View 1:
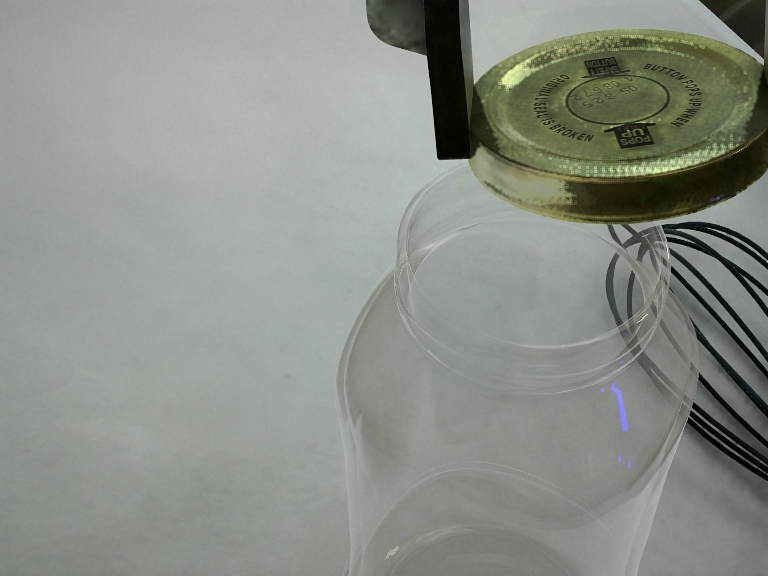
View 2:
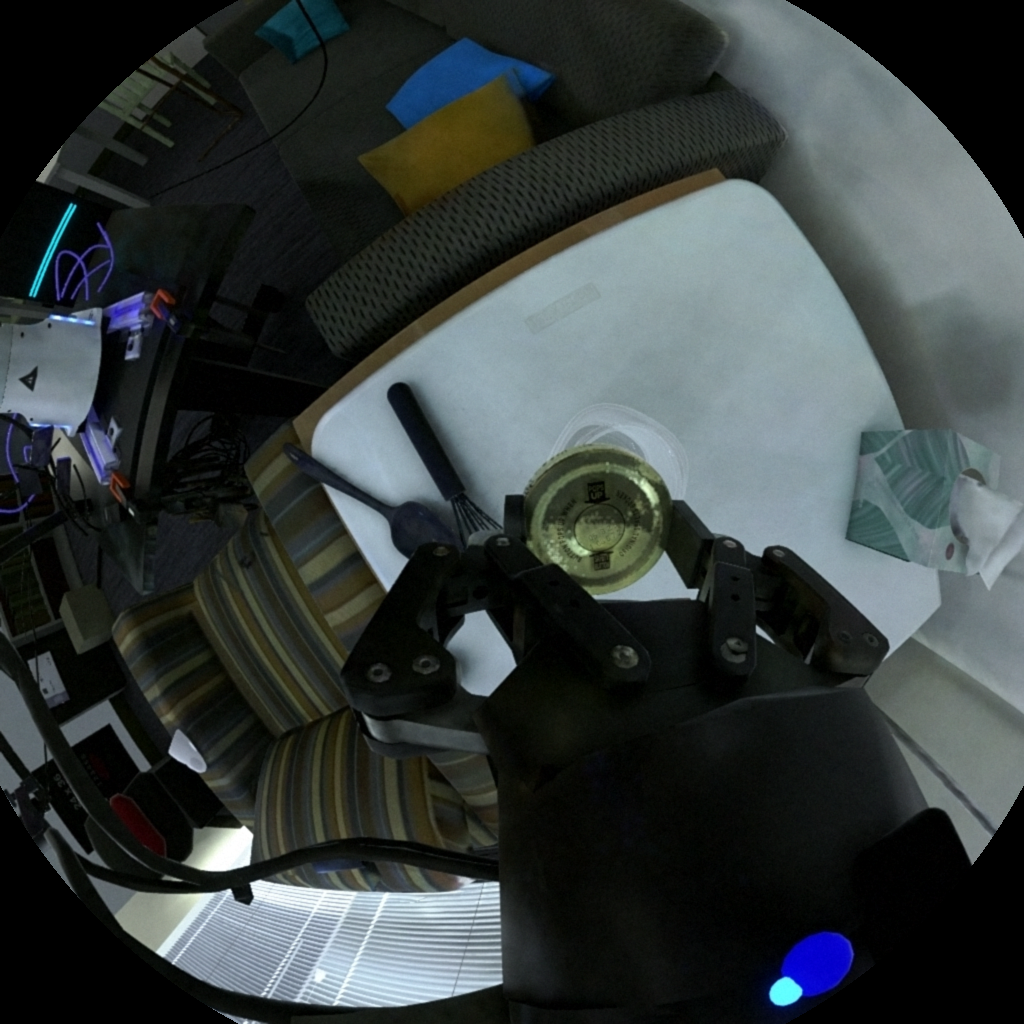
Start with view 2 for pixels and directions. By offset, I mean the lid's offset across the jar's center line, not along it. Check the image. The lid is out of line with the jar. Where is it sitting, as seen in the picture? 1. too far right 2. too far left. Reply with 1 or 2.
2
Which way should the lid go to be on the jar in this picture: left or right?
right
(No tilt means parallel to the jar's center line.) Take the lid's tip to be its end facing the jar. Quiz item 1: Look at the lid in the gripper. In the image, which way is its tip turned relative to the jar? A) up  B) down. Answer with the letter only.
A
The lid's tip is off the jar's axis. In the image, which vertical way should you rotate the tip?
Down
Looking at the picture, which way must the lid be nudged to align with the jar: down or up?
Up
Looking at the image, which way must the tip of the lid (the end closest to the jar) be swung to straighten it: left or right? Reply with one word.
right
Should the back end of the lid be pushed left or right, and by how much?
Left, 8°
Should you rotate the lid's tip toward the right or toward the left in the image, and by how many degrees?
Toward the right, 8°
